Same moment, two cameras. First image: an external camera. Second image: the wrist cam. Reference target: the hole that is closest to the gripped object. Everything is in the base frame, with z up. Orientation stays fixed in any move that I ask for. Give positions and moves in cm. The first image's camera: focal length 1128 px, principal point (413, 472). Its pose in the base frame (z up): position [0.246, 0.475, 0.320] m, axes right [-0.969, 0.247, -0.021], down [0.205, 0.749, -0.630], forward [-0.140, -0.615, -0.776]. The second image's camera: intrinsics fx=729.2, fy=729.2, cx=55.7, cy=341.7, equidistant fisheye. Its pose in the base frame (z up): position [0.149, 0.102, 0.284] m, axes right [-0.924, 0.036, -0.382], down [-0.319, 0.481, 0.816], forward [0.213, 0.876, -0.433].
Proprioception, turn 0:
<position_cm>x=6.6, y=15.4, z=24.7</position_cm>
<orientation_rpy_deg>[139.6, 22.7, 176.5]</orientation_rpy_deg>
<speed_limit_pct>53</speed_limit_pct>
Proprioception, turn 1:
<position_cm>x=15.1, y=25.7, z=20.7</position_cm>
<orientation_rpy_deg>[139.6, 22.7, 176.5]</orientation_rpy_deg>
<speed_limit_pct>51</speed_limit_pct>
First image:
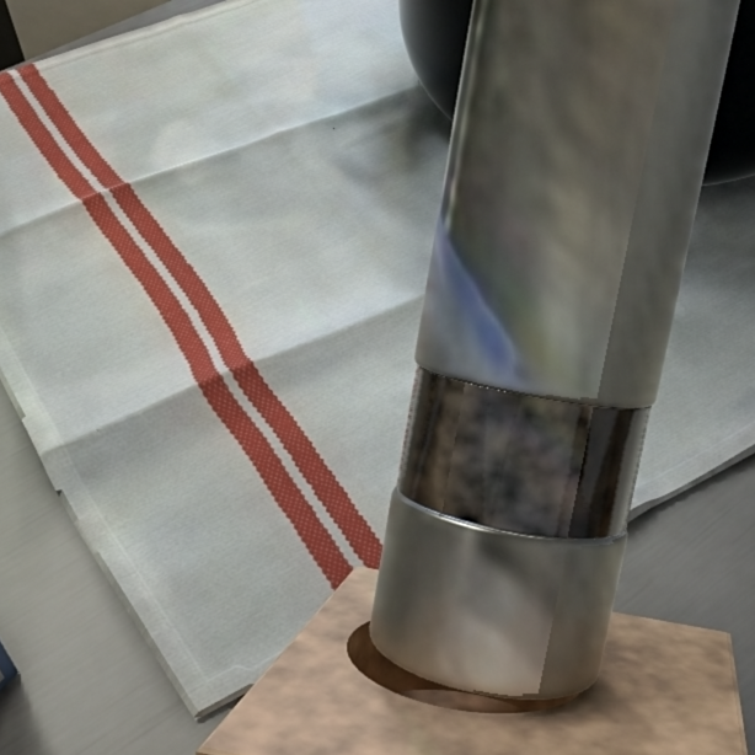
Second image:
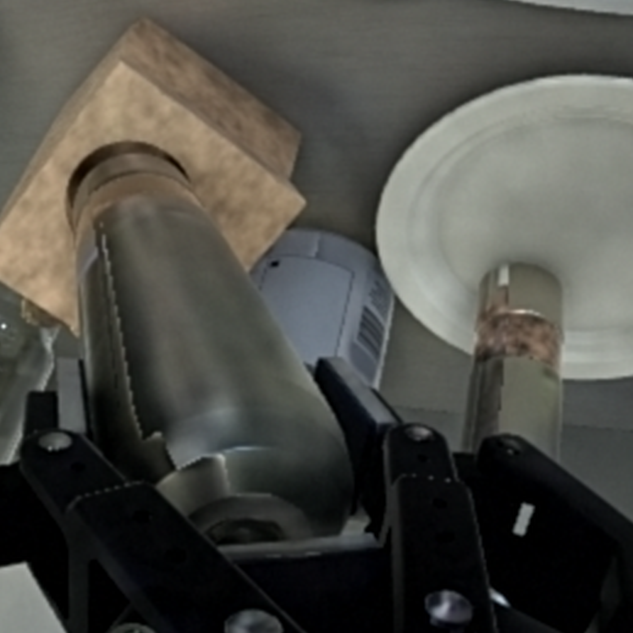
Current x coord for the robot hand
15.1 cm
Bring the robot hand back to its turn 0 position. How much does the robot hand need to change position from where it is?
x=-8.5, y=-10.3, z=4.0
